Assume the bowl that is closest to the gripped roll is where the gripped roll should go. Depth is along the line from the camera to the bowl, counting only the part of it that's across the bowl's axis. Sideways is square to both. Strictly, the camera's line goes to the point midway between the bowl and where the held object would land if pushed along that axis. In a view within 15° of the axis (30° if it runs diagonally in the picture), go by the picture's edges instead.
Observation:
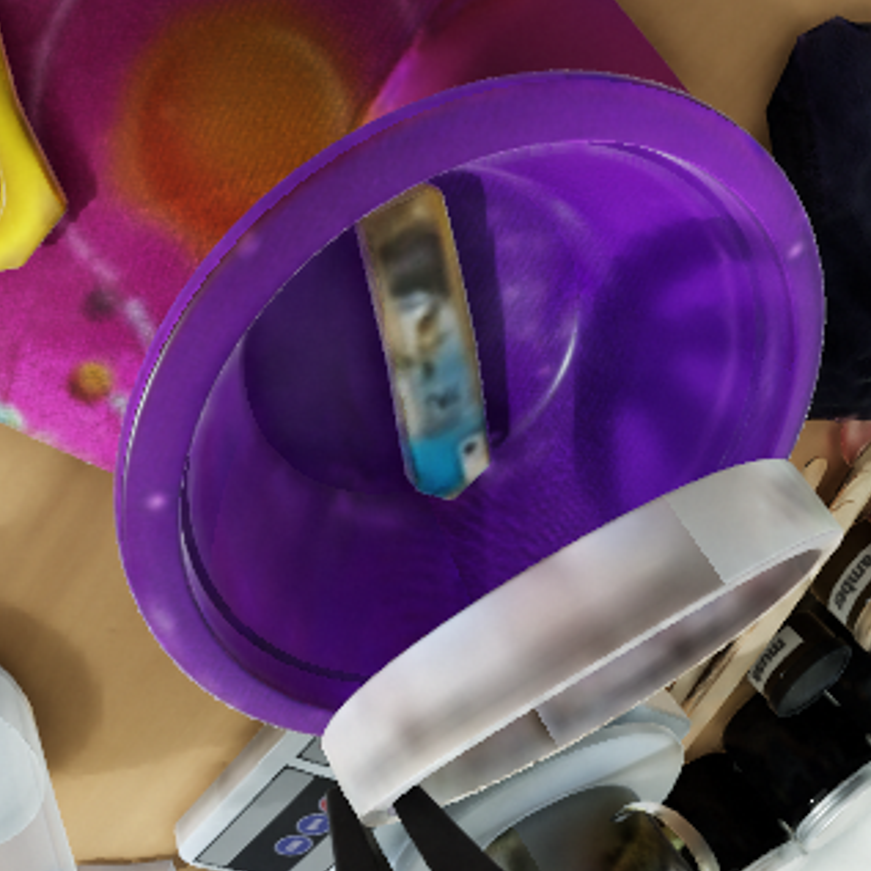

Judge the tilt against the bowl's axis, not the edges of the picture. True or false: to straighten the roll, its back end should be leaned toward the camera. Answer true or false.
true
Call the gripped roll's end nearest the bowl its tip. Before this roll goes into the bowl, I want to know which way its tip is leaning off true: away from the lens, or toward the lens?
Toward the lens
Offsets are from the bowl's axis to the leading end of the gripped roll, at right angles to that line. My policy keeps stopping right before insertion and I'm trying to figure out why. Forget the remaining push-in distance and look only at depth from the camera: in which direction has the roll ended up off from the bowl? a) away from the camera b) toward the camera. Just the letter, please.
a
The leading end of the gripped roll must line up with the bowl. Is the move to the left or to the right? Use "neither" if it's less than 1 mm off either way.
Right
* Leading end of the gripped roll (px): (573, 629)
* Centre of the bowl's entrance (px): (534, 488)
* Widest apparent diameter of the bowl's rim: 684 px
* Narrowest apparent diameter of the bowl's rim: 488 px
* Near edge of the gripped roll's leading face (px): (502, 582)
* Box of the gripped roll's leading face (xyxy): [322, 458, 795, 757]
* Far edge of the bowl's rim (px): (633, 627)
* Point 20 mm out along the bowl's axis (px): (586, 552)
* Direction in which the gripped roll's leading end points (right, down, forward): [-0.48, -0.73, 0.48]
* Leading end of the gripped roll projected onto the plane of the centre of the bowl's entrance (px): (497, 525)
